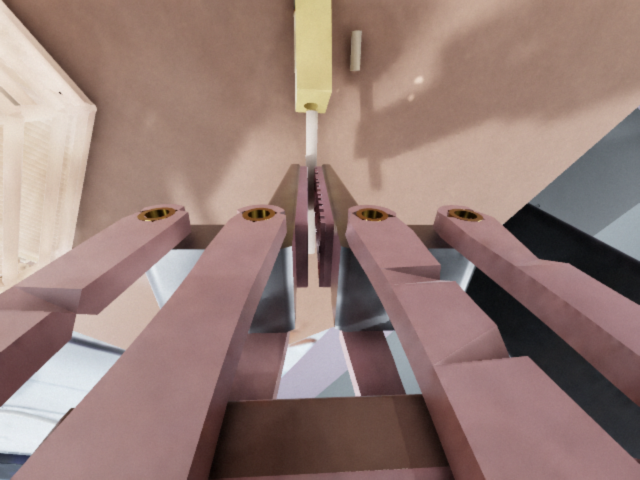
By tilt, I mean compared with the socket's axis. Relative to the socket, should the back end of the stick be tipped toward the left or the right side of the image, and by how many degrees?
Toward the right side, 2 degrees
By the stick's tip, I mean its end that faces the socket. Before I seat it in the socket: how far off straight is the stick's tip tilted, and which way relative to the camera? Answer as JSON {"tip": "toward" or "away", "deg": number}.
{"tip": "toward", "deg": 13}
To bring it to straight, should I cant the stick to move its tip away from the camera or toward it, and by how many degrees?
Tip away from the camera, 13°
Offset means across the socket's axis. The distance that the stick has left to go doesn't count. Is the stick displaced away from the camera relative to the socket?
Yes
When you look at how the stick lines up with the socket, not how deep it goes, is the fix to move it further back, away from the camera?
No
